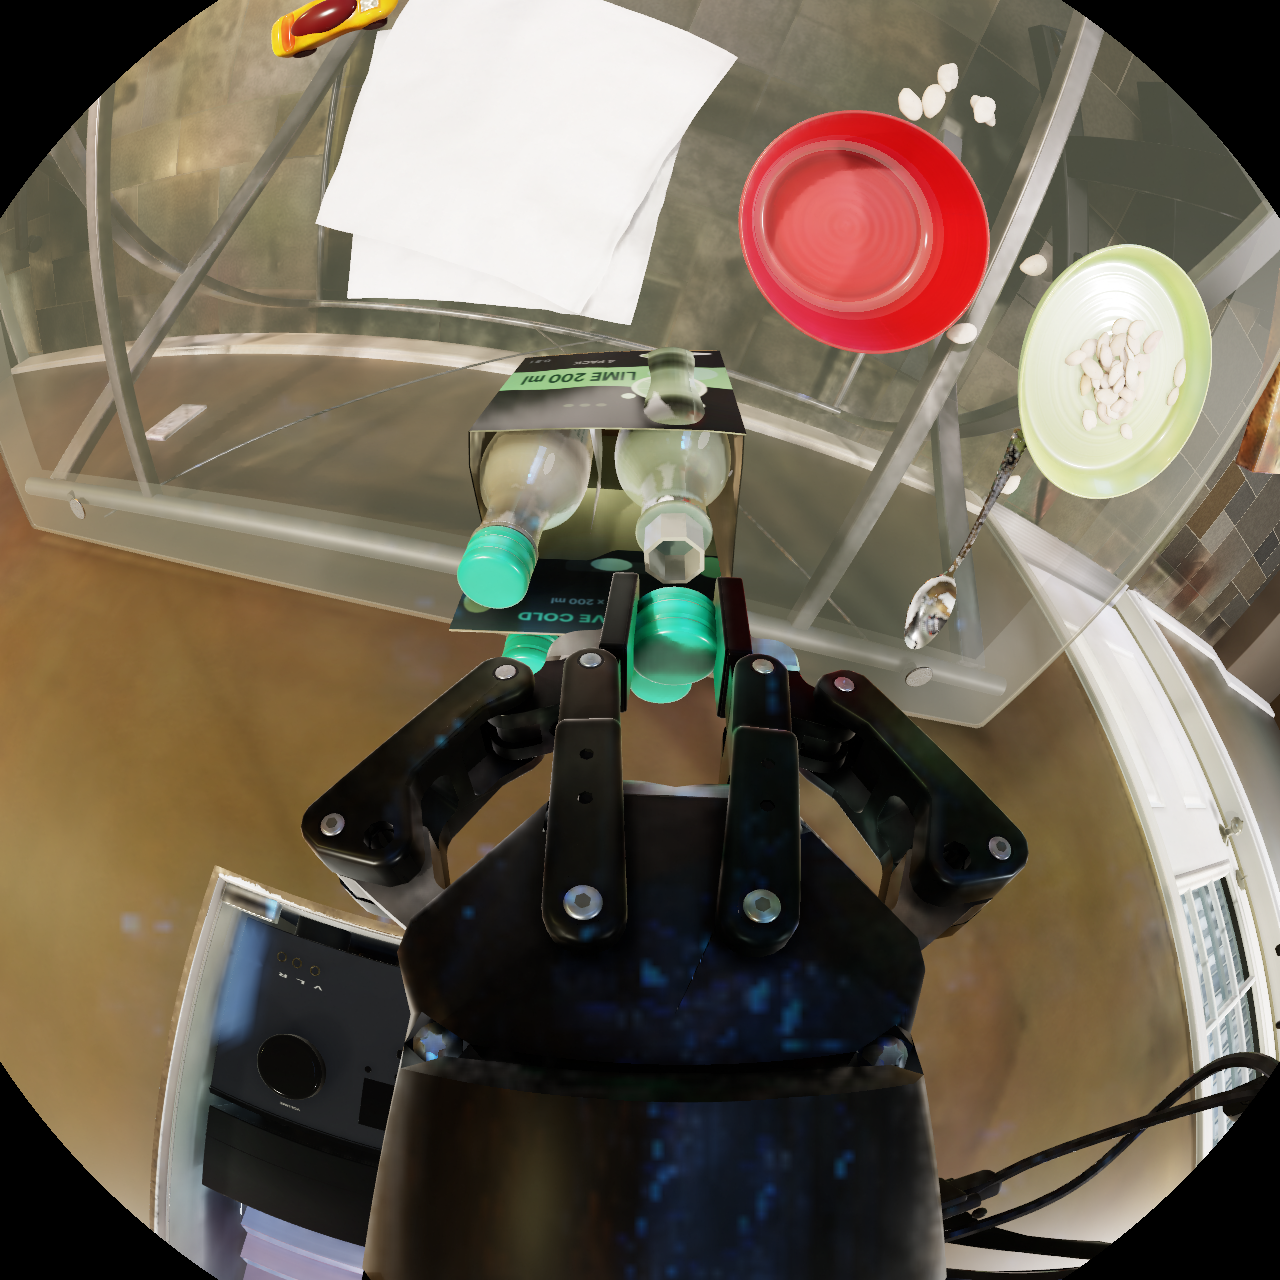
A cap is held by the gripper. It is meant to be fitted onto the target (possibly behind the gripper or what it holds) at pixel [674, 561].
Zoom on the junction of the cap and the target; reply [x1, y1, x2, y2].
[550, 430, 780, 660]
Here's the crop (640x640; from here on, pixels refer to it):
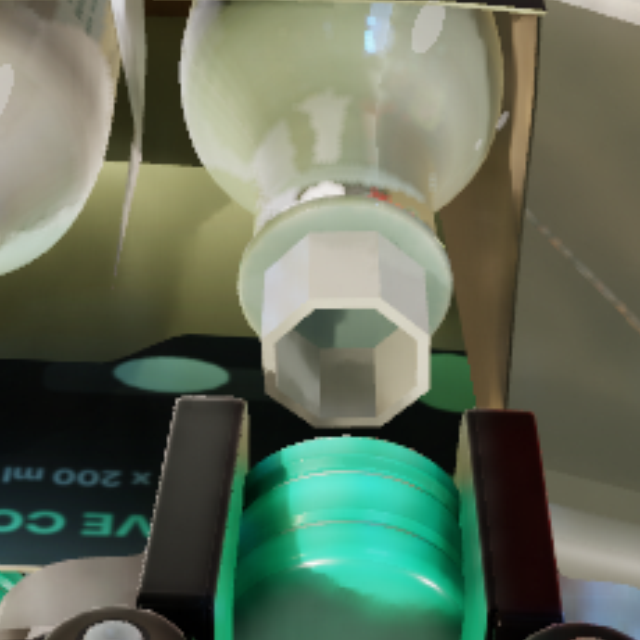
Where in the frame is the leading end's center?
x=346, y=520
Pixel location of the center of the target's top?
x=346, y=365
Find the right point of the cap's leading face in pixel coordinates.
x=467, y=521
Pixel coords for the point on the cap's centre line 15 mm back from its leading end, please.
x=346, y=631
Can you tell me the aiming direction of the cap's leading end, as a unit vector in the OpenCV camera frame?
[0.05, -0.76, 0.65]
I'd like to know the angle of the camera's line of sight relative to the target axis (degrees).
39.1 deg
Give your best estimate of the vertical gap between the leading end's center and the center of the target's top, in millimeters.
20.8 mm
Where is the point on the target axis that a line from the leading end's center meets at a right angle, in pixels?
x=345, y=491
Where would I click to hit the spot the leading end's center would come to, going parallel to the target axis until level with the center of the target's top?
x=347, y=393
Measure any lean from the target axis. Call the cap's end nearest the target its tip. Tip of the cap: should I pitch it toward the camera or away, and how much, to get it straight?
Away, 1.9°
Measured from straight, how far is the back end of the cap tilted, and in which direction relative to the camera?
1.9°, away from the camera
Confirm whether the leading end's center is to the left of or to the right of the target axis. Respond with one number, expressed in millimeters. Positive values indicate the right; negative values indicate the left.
0.1
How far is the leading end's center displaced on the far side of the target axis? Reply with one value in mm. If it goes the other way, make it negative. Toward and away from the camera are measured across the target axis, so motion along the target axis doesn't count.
4.3
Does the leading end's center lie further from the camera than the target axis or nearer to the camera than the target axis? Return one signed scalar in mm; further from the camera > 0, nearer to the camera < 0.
4.3
